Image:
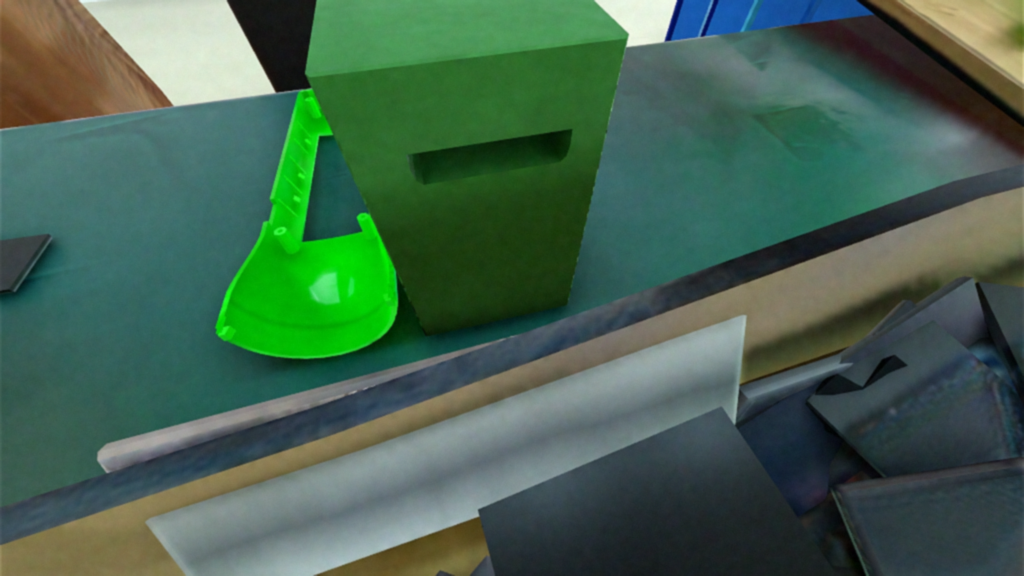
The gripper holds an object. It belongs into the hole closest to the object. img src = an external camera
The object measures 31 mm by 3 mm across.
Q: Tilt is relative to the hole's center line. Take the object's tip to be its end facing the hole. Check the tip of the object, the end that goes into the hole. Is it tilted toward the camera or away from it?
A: Toward the camera
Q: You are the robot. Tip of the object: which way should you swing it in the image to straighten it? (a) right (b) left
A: a
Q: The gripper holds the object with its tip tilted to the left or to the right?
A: The tip is tilted to the left.
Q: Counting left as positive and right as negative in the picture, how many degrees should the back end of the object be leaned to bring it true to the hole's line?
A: 6°
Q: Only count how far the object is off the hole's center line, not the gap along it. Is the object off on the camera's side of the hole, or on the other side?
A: the camera's side
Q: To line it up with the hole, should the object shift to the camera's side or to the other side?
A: the other side
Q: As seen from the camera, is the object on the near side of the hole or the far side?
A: near
